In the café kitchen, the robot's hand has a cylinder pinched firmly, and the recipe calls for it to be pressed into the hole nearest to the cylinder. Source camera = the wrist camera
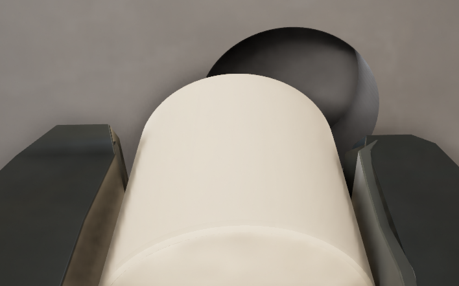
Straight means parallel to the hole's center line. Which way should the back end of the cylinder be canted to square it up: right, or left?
It should be canted right.
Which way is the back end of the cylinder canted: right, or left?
It's canted left.
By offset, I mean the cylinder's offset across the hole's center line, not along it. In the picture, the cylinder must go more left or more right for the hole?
More right
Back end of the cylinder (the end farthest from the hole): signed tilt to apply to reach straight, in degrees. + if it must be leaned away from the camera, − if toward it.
-5°
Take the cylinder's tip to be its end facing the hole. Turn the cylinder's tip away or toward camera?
away
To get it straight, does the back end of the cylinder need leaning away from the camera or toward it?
Toward the camera
